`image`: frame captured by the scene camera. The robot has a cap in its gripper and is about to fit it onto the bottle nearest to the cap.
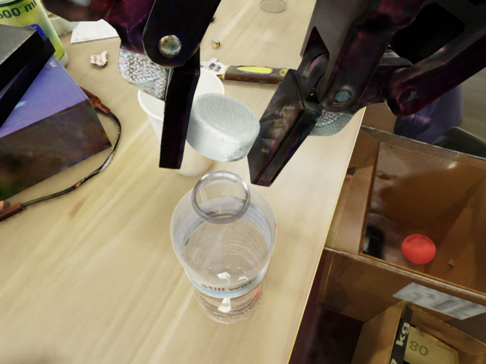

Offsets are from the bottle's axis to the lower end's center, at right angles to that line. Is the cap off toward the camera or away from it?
toward
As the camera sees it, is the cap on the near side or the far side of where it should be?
the near side
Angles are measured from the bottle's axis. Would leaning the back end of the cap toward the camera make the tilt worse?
No
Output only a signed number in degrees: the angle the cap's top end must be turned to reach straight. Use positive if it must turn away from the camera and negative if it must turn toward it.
-8
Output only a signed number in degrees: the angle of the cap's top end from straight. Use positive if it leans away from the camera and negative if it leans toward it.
8
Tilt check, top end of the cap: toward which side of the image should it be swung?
Left
